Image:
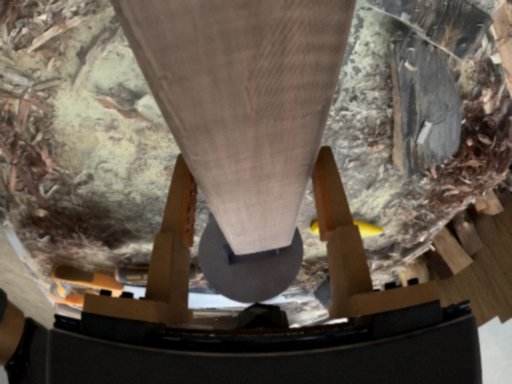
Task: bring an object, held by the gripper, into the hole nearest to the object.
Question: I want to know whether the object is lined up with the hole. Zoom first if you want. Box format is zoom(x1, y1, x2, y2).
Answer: zoom(160, 100, 350, 290)
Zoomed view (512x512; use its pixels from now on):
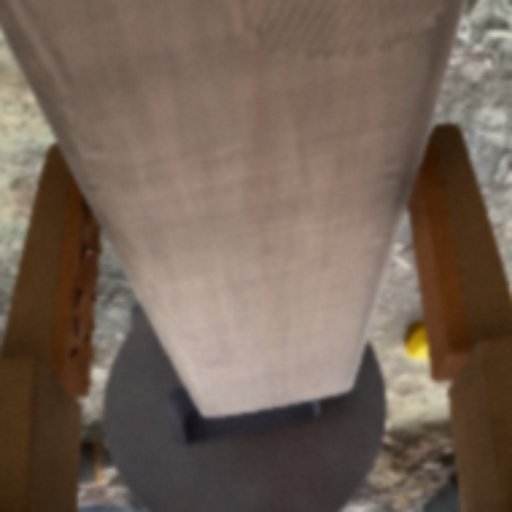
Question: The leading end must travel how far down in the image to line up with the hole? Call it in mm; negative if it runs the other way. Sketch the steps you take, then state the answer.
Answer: Leading end at (274, 384), hole at (242, 403)
Gap along the axis ≈ 10.1 mm
Pushed straight in, it lands at (275, 392)
Its miss has a component of 10.4 px up in the image
Scale that way ≈ 2.96 px/mm
Offset = 10.4 / 2.96 = 3.5 mm
=> 3.5
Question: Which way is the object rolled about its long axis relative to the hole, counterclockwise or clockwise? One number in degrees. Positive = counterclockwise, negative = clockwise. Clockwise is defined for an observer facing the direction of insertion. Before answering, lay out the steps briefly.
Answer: Across its leading end, its midline runs from (213, 395) to (335, 373)
Matched to the hole, that would run from (213, 396) to (334, 371)
So it's rolled about 1° clockwise
=> -1
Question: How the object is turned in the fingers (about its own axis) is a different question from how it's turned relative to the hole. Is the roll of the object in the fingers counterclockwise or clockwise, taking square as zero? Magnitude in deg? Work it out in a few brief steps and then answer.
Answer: Across its leading end, its midline runs from (213, 395) to (335, 373)
Square in the fingers, that would run from (212, 387) to (336, 381)
So it's rolled about 8° counterclockwise
=> 8° counterclockwise
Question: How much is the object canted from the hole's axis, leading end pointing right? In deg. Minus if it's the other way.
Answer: -1
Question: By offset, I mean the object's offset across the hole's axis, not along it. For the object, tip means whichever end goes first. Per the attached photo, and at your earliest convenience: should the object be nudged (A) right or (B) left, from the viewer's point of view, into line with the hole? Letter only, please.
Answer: B
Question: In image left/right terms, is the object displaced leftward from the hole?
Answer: No
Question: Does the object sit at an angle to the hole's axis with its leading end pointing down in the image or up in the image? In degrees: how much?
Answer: 1° up
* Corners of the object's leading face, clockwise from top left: (209, 373), (330, 351), (340, 395), (217, 418)
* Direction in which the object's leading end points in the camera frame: [0.05, 0.43, 0.90]
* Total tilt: 1°
